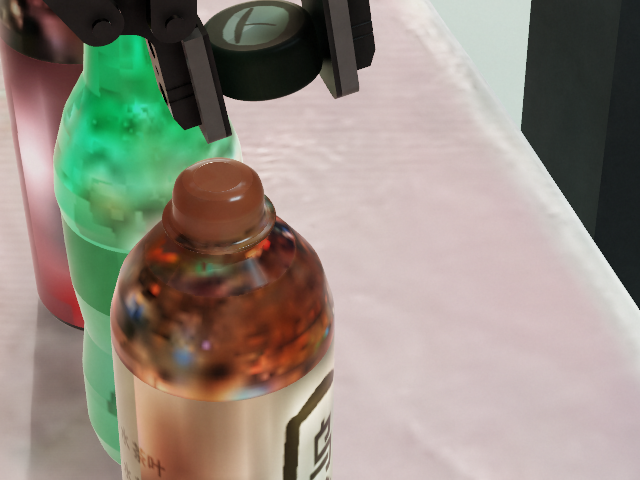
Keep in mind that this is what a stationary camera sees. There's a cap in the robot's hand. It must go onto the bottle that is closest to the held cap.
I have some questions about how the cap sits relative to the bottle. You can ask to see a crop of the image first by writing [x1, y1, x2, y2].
[150, 20, 420, 290]
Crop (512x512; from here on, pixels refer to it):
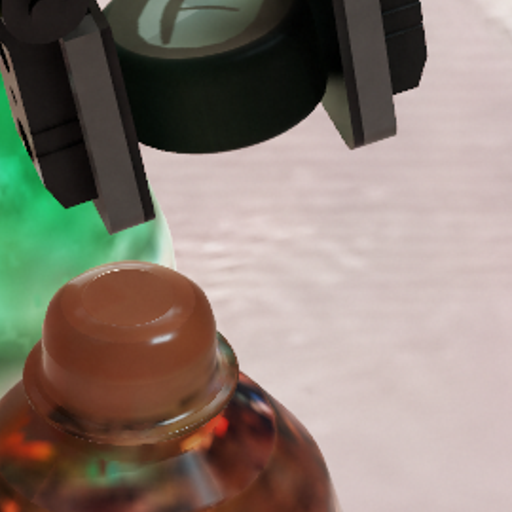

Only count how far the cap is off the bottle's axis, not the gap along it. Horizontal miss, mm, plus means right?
14.6 mm

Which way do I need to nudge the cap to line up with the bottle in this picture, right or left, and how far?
Left, 14.6 mm

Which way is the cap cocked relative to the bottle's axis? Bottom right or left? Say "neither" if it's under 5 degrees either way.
Right

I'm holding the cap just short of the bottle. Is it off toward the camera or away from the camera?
It's off toward the camera.

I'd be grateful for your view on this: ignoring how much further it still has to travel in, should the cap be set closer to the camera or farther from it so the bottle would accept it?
farther

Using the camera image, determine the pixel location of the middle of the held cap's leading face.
(222, 102)

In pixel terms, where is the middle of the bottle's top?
(127, 297)

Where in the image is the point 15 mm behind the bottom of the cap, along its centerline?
(202, 12)

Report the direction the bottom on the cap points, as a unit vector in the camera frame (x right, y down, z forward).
[0.17, 0.78, 0.60]

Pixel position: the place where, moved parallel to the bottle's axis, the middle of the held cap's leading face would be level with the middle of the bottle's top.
(226, 304)

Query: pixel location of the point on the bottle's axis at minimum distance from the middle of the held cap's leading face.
(119, 95)
